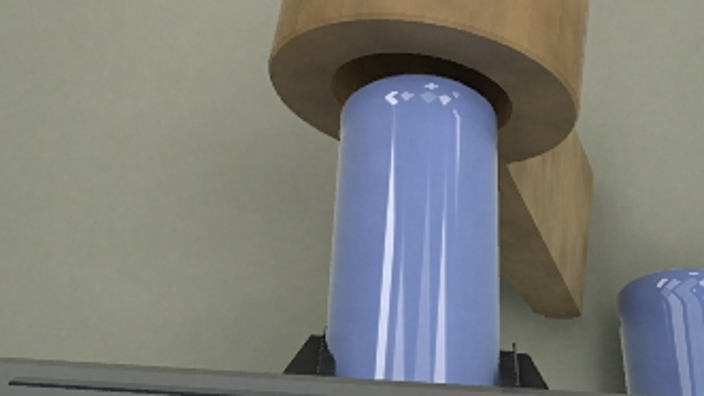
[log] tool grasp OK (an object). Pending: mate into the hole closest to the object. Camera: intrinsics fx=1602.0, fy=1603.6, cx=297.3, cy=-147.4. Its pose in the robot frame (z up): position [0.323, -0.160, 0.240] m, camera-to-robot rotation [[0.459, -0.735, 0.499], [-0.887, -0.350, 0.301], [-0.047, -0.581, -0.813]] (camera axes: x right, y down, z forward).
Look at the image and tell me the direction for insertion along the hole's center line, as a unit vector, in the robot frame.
[0.96, 0.29, 0.00]

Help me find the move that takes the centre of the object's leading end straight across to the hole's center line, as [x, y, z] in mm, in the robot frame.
[0.0, 0.1, -1.8]

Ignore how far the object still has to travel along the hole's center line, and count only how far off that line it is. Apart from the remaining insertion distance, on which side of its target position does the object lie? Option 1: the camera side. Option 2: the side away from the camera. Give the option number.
1

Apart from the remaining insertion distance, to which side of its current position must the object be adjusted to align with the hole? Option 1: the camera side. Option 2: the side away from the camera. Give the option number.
2

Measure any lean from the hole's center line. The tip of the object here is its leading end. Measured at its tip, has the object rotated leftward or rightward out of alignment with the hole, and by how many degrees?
Leftward, 6°

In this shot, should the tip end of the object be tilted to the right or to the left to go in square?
It should be tilted to the right.

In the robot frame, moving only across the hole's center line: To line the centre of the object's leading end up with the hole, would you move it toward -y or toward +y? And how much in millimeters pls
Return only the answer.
0.1 mm +y

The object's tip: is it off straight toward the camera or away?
Away, by 8°.

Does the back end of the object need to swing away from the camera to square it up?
Yes

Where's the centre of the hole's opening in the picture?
[420, 98]

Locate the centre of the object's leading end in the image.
[418, 113]

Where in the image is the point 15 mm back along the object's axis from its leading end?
[415, 229]

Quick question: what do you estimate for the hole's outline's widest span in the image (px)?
184

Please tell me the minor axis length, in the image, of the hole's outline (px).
83

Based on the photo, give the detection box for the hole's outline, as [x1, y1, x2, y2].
[330, 52, 512, 140]

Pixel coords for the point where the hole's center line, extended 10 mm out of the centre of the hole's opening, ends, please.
[408, 176]

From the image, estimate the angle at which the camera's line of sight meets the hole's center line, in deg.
63

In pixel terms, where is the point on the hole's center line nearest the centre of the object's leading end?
[417, 120]

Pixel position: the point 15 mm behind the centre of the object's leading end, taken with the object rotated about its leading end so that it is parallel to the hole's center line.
[399, 235]

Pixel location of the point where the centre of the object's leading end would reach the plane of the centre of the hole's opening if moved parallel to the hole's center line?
[422, 91]
